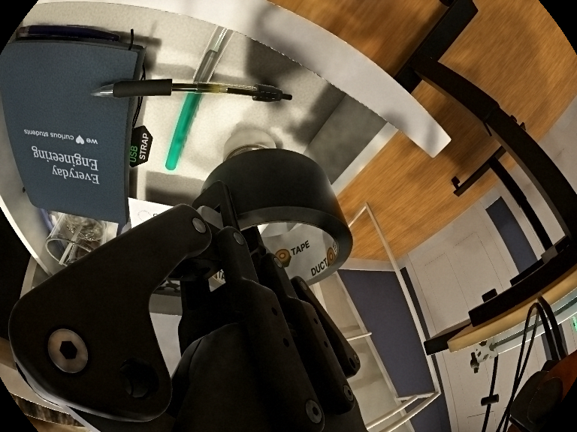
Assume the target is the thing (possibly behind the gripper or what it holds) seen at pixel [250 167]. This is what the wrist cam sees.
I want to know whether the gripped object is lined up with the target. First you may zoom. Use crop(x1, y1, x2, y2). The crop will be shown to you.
crop(200, 120, 390, 310)
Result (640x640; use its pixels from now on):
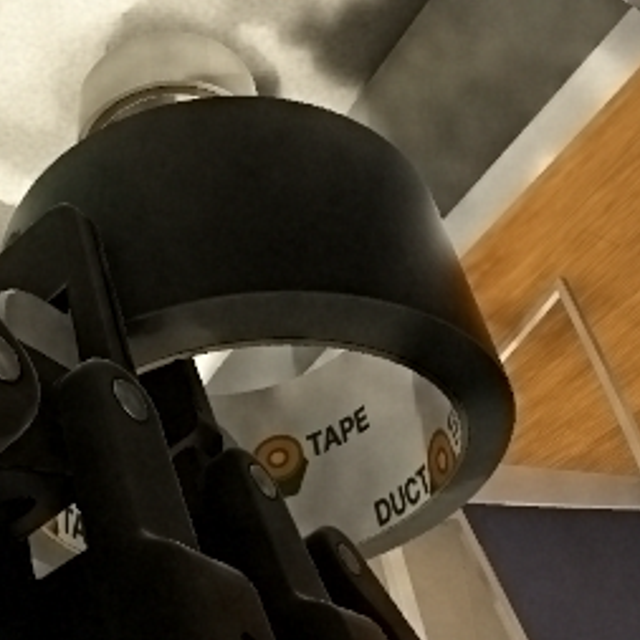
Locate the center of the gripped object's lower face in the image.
(223, 286)
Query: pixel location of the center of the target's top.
(171, 159)
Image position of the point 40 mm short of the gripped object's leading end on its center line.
(243, 444)
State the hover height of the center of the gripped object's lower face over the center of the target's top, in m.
0.0407 m
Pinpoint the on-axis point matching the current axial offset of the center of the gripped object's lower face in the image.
(181, 284)
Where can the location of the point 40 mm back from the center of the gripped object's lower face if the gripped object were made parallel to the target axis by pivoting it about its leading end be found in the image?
(247, 451)
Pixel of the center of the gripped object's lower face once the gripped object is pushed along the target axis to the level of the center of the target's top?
(207, 162)
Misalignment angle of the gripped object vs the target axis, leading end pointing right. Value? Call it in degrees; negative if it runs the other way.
1
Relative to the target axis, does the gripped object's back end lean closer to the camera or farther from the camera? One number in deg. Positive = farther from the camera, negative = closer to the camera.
-4
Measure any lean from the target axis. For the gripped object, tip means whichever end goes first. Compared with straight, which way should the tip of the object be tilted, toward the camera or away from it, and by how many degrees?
Toward the camera, 4°
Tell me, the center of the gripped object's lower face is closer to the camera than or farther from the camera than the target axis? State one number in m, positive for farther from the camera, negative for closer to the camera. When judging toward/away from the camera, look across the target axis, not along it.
0.0023
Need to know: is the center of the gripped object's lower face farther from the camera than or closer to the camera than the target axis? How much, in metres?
Farther, 0.0023 m
